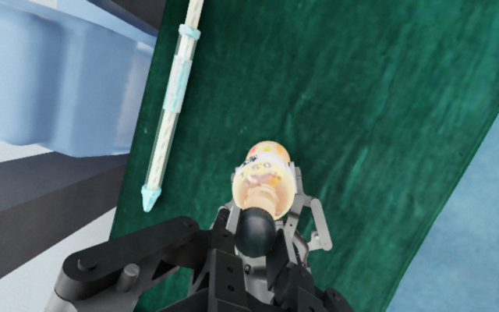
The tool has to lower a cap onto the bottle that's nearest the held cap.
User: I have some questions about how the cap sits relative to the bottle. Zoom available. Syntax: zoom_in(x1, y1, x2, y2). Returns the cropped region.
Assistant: zoom_in(190, 160, 290, 260)
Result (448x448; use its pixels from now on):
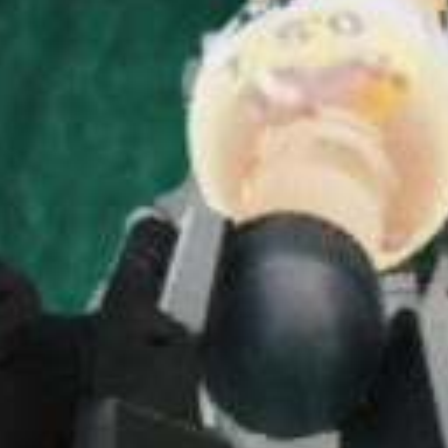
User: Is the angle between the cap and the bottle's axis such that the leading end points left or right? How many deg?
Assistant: 6 deg left
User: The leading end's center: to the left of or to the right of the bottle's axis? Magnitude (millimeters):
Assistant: 2.3 mm left
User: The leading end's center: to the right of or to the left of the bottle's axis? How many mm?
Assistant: 2.3 mm left
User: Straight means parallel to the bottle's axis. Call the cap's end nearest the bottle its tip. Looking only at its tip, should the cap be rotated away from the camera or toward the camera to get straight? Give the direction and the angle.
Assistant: Toward the camera, 6°
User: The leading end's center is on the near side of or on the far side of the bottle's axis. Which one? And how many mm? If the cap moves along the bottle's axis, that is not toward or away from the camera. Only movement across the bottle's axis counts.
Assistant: 0.4 mm to the far side
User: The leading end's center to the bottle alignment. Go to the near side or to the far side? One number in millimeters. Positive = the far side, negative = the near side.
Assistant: -0.4
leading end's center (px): x=286, y=302
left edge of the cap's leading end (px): x=192, y=287
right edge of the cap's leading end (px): x=380, y=317
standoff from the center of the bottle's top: 27.4 mm
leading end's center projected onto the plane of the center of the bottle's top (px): x=300, y=230
